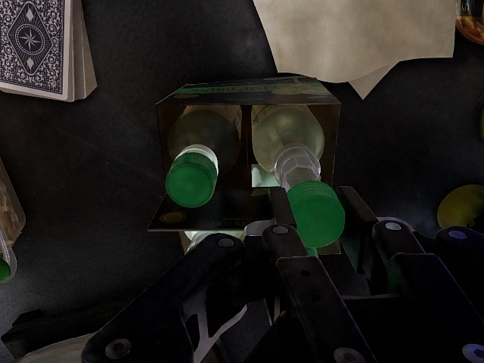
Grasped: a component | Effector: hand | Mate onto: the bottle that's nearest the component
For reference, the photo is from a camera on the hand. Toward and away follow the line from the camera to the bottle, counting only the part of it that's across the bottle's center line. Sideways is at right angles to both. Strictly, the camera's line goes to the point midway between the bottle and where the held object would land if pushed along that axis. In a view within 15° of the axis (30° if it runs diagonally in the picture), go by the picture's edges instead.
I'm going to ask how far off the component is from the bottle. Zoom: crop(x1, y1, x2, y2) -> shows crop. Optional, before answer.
crop(250, 150, 360, 260)
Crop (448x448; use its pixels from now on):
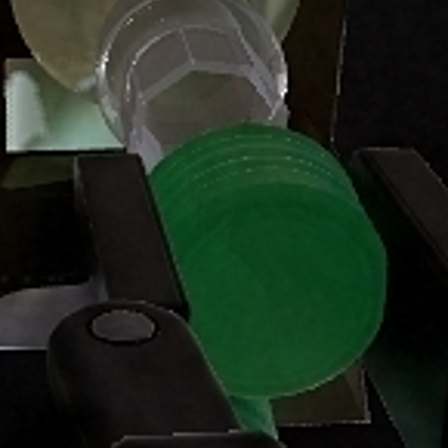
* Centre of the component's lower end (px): [239, 222]
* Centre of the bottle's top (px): [208, 133]
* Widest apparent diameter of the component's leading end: 227 px
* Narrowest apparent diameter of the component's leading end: 197 px
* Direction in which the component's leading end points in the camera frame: [-0.01, -0.38, 0.92]
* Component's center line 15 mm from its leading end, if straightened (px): [261, 286]
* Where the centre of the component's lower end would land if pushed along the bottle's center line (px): [214, 147]
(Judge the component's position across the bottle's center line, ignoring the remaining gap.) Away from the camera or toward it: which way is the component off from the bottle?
away
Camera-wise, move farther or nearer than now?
Nearer
